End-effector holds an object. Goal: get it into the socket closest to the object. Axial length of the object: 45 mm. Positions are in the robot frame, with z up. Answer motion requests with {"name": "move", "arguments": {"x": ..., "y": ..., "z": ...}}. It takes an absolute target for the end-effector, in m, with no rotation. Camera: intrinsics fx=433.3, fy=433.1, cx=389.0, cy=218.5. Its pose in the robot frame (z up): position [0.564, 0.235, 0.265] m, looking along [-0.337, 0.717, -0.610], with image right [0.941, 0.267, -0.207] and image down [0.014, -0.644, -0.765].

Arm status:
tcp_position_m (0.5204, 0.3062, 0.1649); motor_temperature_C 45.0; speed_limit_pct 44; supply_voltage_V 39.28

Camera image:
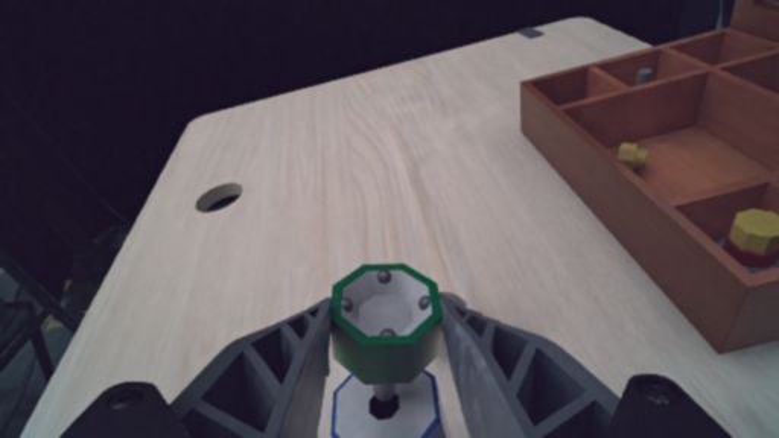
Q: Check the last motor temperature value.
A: 45.0 C
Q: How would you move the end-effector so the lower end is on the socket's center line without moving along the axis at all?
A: {"name": "move", "arguments": {"x": 0.5210, "y": 0.3034, "z": 0.1649}}
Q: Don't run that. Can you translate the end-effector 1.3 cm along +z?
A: {"name": "move", "arguments": {"x": 0.5204, "y": 0.3062, "z": 0.1779}}
